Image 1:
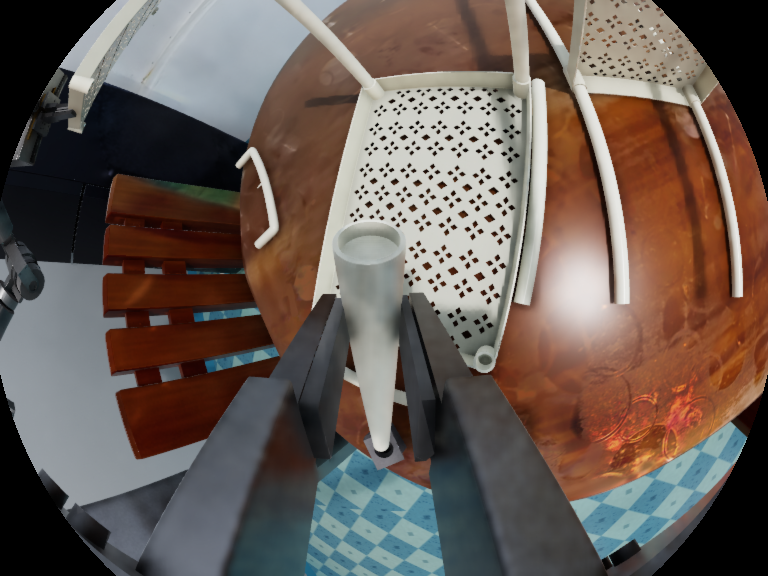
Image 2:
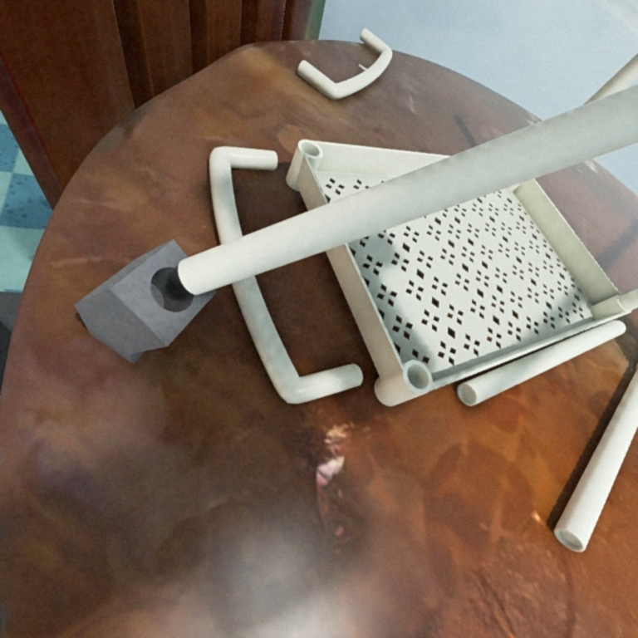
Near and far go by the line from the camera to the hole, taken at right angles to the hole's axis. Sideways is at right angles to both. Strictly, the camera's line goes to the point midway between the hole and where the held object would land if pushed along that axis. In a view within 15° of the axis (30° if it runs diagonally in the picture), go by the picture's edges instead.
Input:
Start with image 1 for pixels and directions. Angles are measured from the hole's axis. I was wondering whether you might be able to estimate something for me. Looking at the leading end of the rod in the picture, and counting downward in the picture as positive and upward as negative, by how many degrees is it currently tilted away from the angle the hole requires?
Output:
+19°
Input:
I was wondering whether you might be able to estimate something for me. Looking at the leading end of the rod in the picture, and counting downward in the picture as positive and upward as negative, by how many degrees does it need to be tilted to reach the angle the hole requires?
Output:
-19°
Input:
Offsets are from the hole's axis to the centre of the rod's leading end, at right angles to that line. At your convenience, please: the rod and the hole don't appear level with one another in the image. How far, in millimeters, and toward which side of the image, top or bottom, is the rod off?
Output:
Toward the top, 6.4 mm
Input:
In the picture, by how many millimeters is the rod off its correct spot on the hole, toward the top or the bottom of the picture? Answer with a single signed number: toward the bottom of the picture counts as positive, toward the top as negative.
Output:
-6.4 mm
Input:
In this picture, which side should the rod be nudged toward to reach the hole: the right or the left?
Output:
It should be nudged toward the right.
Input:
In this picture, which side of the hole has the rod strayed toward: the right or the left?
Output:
It has strayed toward the left.
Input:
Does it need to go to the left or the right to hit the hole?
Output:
right
